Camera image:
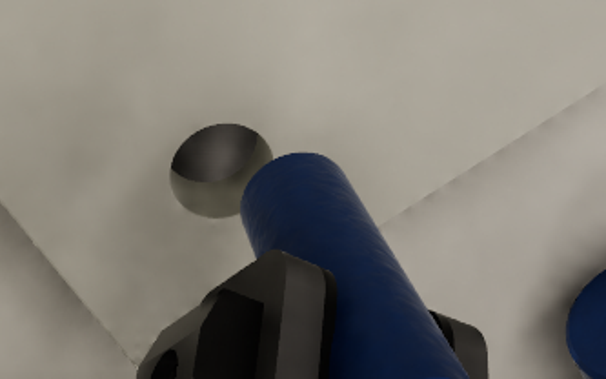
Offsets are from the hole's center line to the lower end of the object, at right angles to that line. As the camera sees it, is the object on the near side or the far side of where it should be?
the near side

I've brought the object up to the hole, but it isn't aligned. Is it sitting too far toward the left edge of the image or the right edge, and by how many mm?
The right edge, 8.2 mm
